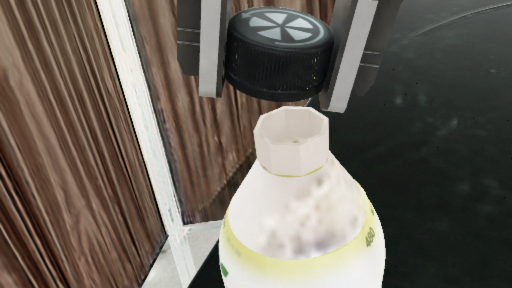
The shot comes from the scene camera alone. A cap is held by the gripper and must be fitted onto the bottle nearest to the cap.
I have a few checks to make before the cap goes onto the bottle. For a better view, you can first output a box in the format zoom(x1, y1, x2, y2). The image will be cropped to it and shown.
zoom(170, 0, 410, 240)
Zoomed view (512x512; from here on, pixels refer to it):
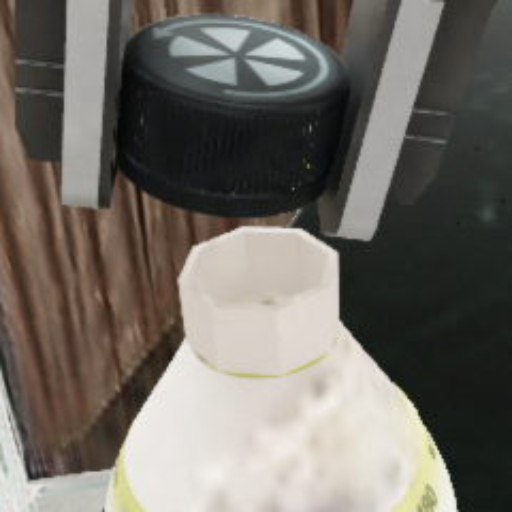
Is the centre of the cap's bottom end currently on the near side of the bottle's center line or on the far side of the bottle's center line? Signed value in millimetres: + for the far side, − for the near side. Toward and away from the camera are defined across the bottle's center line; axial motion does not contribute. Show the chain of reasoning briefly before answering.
Lower end at [222, 159], bottle at [258, 265]
Gap along the axis ≈ 20.9 mm
Pushed straight on, it lands at [234, 280]
Its miss has a component of 12.1 px to the near side
Scale that way ≈ 3.4 px/mm
Offset = 12.1 / 3.4 = 3.6 mm
Answer: -3.6
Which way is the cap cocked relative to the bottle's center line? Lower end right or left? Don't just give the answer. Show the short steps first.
Lower end at [222, 159]
10 mm back along its center line: [231, 96]
If it were straight, that would be at [215, 95]
The difference has a component of 15.6 px right
At about 7.18 px/mm, that's 15.6 / 7.18 = 2.2 mm
Its upper end leans asin(2.2 / 10) = 13° that way, so its lower end points left
Answer: left
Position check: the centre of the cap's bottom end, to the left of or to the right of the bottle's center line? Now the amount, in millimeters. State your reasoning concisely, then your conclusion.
Lower end at [222, 159], bottle at [258, 265]
Gap along the axis ≈ 20.9 mm
Pushed straight on, it lands at [234, 280]
Its miss has a component of 25.0 px left
Scale that way ≈ 6.34 px/mm
Offset = 25.0 / 6.34 = 3.9 mm
Answer: 3.9 mm left
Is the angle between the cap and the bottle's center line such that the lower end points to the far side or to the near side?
far side
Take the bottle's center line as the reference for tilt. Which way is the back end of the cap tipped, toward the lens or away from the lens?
Toward the lens
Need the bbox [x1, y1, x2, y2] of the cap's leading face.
[113, 109, 329, 218]
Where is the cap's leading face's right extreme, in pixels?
[329, 169]
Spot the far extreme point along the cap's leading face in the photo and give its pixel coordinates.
[220, 110]
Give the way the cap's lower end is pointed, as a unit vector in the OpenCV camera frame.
[-0.10, 0.79, 0.60]
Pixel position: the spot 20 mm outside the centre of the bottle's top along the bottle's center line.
[248, 152]
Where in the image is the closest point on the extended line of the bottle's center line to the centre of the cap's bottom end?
[248, 146]
